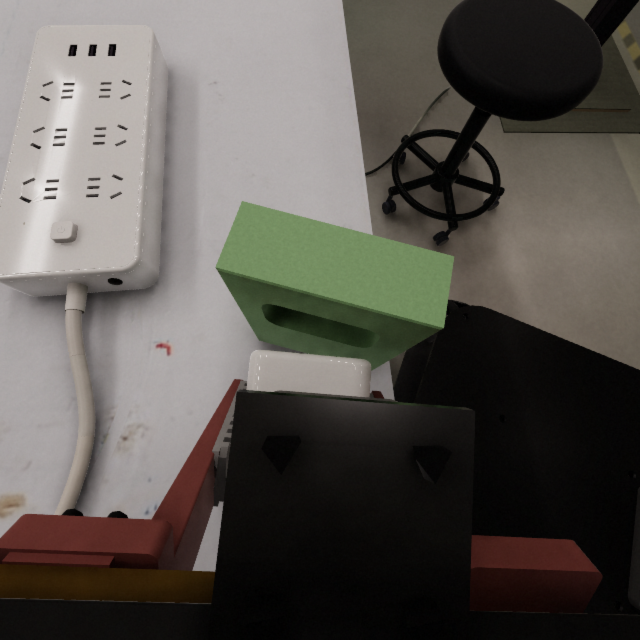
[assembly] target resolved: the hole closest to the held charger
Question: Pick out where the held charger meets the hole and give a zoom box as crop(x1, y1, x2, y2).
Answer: crop(200, 240, 420, 460)
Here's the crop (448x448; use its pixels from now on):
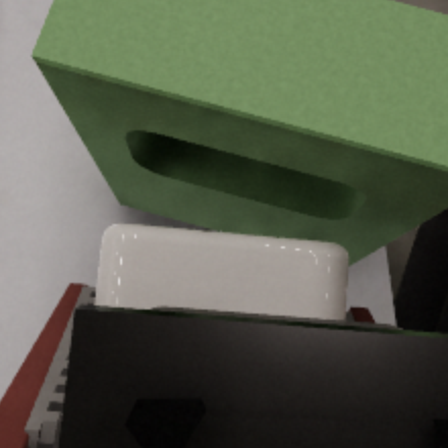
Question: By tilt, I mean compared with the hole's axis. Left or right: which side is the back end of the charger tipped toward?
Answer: Right
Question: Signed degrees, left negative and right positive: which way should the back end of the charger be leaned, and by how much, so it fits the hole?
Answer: -10°
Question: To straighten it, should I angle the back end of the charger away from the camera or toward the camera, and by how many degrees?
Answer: Toward the camera, 11 degrees
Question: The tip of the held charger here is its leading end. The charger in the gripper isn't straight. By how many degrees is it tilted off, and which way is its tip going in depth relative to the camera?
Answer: 11°, tip toward the camera
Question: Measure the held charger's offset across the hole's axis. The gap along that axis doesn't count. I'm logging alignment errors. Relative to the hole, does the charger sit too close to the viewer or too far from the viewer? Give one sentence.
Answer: It sits too close to the viewer.
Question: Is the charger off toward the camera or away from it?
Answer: toward
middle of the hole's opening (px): (242, 179)
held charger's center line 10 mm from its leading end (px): (223, 283)
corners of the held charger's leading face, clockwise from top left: (97, 221), (126, 223), (334, 242), (354, 245)
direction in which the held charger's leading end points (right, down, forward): [0.09, -0.99, 0.11]
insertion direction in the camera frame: [0.25, -0.92, 0.29]
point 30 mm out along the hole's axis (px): (205, 315)
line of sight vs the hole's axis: 74°
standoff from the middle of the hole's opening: 13 mm
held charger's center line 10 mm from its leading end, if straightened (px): (215, 281)
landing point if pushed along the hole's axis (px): (245, 171)
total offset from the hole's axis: 6 mm
